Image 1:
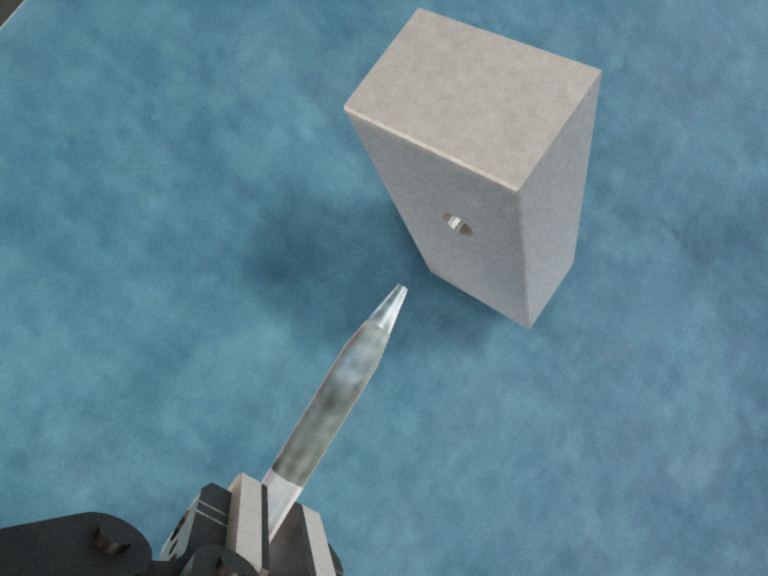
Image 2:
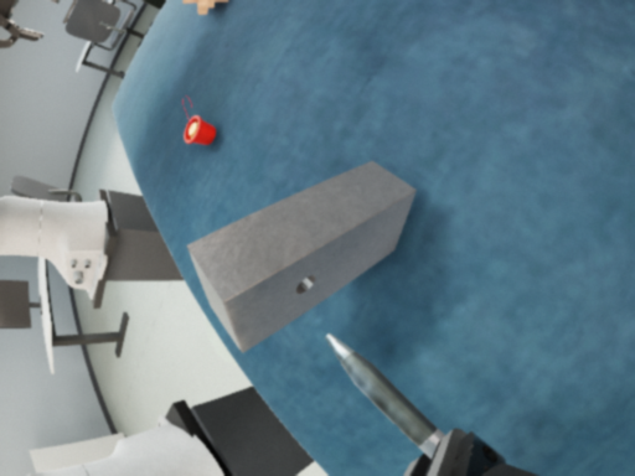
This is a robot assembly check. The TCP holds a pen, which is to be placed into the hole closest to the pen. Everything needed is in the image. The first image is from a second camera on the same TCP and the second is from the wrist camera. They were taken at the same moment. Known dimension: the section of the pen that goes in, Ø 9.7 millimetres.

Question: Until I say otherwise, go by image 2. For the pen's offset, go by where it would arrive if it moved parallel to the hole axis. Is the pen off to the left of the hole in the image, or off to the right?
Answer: It's off to the left.
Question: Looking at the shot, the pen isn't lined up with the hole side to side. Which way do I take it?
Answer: Right
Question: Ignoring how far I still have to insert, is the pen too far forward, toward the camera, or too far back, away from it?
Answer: It's too far forward.
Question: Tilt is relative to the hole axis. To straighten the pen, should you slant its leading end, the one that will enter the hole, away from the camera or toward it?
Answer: toward
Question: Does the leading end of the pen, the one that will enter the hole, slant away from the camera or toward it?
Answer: away
